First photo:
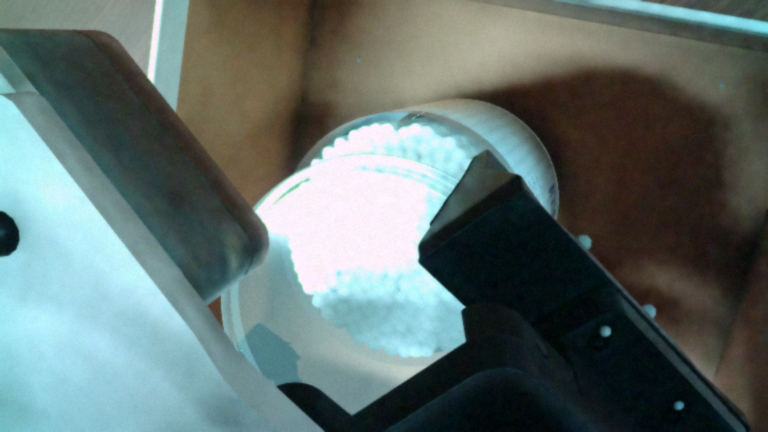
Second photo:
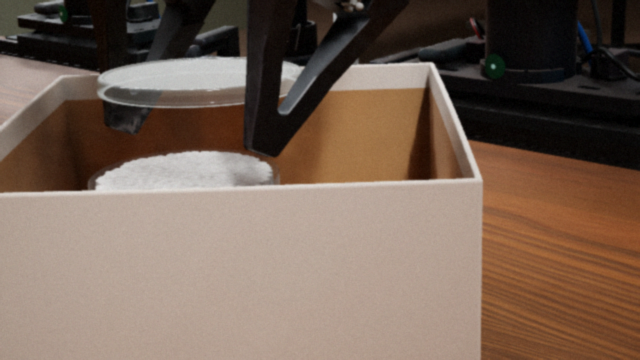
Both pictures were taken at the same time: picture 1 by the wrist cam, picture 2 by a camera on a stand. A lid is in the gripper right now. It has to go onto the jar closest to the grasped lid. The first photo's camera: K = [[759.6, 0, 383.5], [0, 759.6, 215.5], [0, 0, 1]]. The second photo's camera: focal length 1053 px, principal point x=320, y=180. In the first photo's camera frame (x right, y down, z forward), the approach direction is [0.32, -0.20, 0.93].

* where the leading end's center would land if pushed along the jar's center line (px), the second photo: x=208, y=169
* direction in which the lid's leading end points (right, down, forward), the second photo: [0.02, 0.97, 0.26]
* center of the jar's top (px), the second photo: x=184, y=175
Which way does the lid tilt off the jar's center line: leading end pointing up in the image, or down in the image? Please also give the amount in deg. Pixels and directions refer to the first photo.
up, 1.4 deg
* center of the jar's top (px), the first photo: x=397, y=243
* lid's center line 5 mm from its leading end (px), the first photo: x=370, y=320
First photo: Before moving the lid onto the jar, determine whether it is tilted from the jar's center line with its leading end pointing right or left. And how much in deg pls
left, 2.8 deg
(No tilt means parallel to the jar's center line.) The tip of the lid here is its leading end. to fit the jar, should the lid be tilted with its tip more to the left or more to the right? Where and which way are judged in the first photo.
right
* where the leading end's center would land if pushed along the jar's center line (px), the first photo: x=414, y=277
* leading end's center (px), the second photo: x=201, y=88
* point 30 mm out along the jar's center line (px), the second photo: x=178, y=101
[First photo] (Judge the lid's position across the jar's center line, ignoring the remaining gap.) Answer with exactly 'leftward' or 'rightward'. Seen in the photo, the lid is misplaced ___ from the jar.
rightward
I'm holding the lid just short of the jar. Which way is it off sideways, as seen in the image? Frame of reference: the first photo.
Right.
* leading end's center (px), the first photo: x=376, y=313
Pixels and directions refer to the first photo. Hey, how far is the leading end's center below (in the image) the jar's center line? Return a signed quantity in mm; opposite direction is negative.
+10
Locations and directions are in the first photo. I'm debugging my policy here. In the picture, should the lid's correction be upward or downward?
Upward
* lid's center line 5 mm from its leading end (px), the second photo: x=201, y=75
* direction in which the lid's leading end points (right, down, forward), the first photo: [0.27, -0.22, 0.94]
